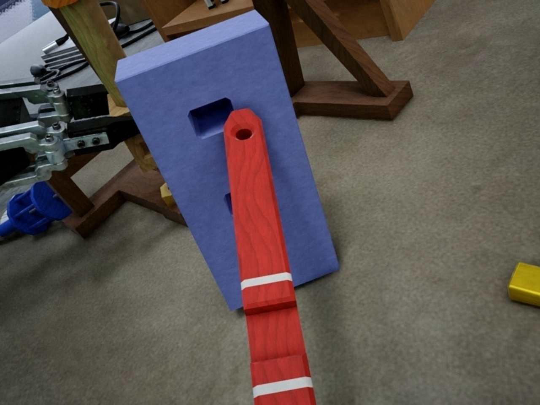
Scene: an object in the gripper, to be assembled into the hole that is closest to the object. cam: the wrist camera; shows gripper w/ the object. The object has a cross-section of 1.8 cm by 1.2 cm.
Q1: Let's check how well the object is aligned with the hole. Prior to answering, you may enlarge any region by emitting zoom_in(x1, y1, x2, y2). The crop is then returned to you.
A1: zoom_in(130, 40, 320, 230)
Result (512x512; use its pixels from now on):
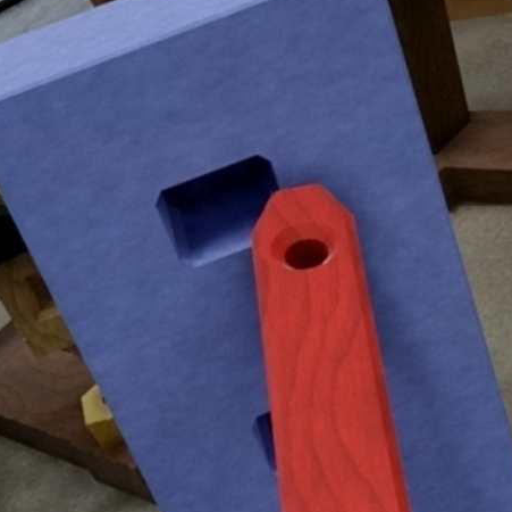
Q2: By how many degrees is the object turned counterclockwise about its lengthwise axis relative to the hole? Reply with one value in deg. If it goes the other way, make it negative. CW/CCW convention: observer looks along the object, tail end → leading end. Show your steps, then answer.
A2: Across its leading end, its midline runs from [272, 213] to [328, 203]
Matched to the hole, that would run from [273, 215] to [328, 200]
So it's rolled about 7° clockwise
So: -7
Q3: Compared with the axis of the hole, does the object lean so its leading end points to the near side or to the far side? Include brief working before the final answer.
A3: Leading end at [300, 208]
50 mm back along its center line: [332, 414]
If it were straight, that would be at [357, 333]
The difference has a component of 74.7 px to the far side
At about 5.67 px/mm, that's 74.7 / 5.67 = 13.2 mm
Its tail end leans asin(13.2 / 50) = 15° that way, so its leading end points to the near side
So: Near side
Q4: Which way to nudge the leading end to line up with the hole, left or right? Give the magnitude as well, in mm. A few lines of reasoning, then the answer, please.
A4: Leading end at [300, 208], hole at [224, 212]
Gap along the axis ≈ 4.0 mm
Pushed straight in, it lands at [296, 199]
Its miss has a component of 71.7 px right
Scale that way ≈ 5.5 px/mm
Offset = 71.7 / 5.5 = 13.0 mm
So: Left, 13.0 mm
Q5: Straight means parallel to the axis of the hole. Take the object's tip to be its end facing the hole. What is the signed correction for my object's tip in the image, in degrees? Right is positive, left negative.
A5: -9°
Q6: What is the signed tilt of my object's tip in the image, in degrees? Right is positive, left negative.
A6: 9°
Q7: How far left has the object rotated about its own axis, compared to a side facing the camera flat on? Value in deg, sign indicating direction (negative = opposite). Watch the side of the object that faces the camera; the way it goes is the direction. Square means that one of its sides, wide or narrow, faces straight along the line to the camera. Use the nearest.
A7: 2
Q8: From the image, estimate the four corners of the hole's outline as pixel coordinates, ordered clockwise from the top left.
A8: [150, 194], [267, 150], [296, 229], [184, 271]
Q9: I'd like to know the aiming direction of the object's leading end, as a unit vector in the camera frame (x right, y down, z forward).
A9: [-0.14, -0.75, 0.64]
